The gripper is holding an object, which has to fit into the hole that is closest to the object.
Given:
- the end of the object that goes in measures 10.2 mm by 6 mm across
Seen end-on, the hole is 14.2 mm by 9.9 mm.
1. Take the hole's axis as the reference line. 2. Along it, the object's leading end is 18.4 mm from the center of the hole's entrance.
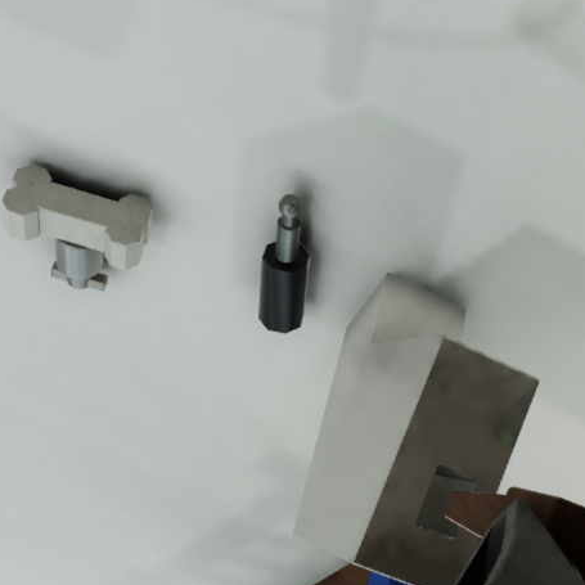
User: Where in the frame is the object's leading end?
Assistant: [460, 507]
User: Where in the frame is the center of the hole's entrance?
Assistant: [446, 502]
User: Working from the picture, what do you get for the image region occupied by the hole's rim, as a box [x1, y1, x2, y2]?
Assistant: [413, 463, 477, 541]
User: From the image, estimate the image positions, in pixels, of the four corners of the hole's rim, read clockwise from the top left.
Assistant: [438, 463], [477, 480], [454, 541], [413, 525]
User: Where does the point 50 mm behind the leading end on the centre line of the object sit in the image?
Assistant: [567, 540]
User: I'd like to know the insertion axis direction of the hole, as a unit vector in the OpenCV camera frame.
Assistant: [-0.39, 0.02, 0.92]
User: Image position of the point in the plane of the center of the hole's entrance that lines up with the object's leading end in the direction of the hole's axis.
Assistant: [430, 500]
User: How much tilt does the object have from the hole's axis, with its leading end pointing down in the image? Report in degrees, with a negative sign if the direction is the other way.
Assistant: -1.0
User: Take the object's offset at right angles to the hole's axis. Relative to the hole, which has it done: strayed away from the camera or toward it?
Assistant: toward
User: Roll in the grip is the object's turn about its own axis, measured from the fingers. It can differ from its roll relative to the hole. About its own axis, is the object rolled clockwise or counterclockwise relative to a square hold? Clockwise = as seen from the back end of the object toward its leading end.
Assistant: Counterclockwise
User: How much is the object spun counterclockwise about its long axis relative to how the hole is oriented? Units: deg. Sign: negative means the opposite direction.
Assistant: 1.5
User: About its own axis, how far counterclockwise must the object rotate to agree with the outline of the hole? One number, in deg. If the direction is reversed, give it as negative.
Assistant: -1.5
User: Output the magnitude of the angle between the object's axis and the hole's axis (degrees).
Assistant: 1.1°
